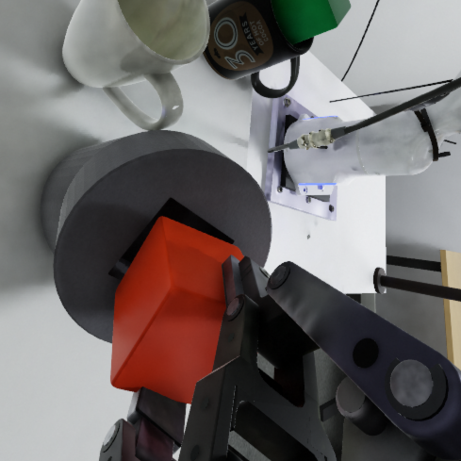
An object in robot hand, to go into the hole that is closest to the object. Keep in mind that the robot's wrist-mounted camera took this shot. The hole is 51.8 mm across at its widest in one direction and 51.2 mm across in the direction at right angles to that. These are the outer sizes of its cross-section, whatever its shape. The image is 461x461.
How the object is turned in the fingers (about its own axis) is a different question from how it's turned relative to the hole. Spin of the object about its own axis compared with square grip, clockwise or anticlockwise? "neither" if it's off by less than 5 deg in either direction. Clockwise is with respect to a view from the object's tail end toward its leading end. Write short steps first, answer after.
Across its leading end, its midline runs from (136, 253) to (216, 282)
Square in the fingers, that would run from (141, 246) to (211, 288)
So it's rolled about 11° anticlockwise
Answer: anticlockwise

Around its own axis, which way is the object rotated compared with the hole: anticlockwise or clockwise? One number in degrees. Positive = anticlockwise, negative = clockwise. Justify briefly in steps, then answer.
Across its leading end, its midline runs from (136, 253) to (216, 282)
Matched to the hole, that would run from (142, 245) to (210, 288)
So it's rolled about 12° anticlockwise
Answer: 12

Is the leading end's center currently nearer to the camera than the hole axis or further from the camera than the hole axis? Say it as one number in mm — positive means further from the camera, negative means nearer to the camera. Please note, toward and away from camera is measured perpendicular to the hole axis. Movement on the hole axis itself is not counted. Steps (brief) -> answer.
Leading end at (178, 268), hole at (174, 256)
Gap along the axis ≈ 7.4 mm
Pushed straight in, it lands at (174, 260)
Its miss has a component of 3.0 px further from the camera
Scale that way ≈ 1.48 px/mm
Offset = 3.0 / 1.48 = 2.0 mm
Answer: 2.0

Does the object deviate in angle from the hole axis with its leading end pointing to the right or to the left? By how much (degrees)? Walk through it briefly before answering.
Leading end at (178, 268)
50 mm back along its center line: (196, 354)
If it were straight, that would be at (213, 347)
The difference has a component of 18.7 px to the left
At about 2.68 px/mm, that's 18.7 / 2.68 = 7.0 mm
Its tail end leans asin(7.0 / 50) = 8° that way, so its leading end points to the right
Answer: right, 8 deg
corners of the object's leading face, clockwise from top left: (159, 213), (239, 246), (193, 315), (114, 290)
